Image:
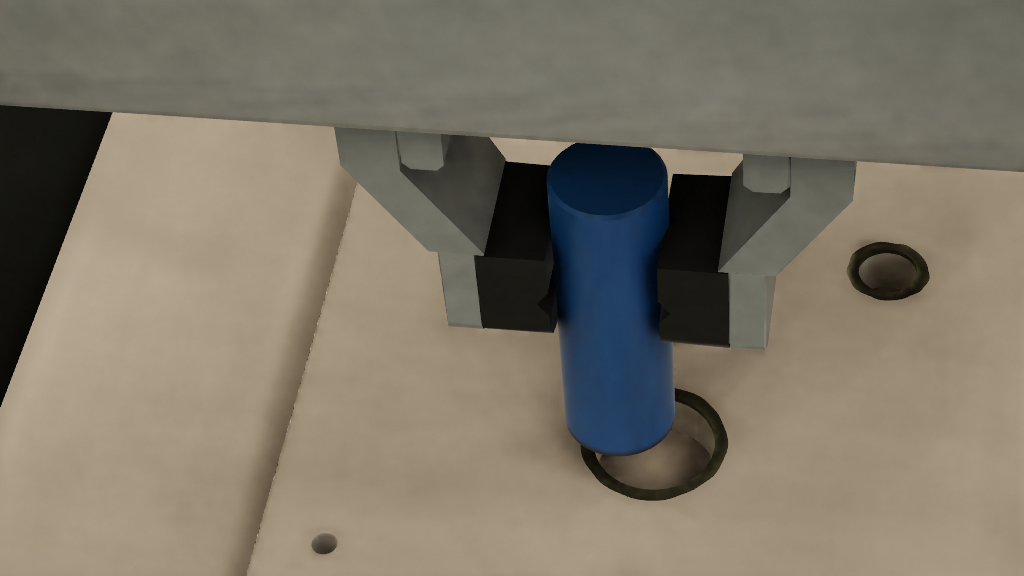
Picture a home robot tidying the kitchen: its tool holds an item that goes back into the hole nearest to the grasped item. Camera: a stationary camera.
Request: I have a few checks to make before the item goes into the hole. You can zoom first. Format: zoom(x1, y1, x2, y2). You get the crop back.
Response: zoom(390, 136, 830, 576)
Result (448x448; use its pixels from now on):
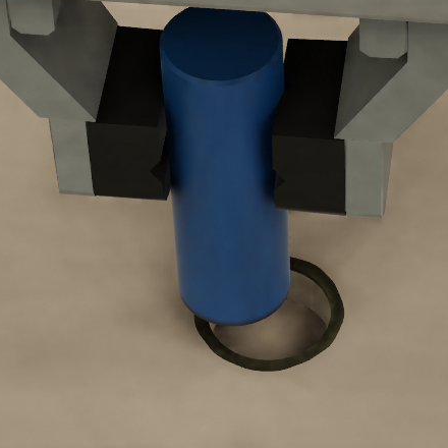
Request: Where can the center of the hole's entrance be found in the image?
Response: [269, 311]
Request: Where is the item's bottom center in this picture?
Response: [234, 285]
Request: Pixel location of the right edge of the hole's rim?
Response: [331, 308]
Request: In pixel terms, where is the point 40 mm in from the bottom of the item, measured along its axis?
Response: [223, 88]
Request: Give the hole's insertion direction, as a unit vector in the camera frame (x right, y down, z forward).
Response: [0.07, 0.68, 0.73]
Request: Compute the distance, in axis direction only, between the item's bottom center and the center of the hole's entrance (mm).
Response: 7.9 mm
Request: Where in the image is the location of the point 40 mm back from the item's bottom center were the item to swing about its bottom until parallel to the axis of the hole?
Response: [223, 90]
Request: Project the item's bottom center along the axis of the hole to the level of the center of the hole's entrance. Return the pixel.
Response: [236, 319]
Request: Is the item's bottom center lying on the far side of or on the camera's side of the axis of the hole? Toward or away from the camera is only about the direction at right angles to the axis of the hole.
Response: Camera's side
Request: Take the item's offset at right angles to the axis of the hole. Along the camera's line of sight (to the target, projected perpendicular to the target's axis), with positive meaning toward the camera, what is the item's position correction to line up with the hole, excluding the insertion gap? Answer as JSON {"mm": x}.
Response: {"mm": -1.3}
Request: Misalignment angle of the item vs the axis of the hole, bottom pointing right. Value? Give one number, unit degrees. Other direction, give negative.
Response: 0
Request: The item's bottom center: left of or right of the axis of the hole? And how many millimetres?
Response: Left, 4.8 mm
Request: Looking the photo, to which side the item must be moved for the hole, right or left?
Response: Right
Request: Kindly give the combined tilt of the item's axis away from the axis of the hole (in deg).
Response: 1 degree
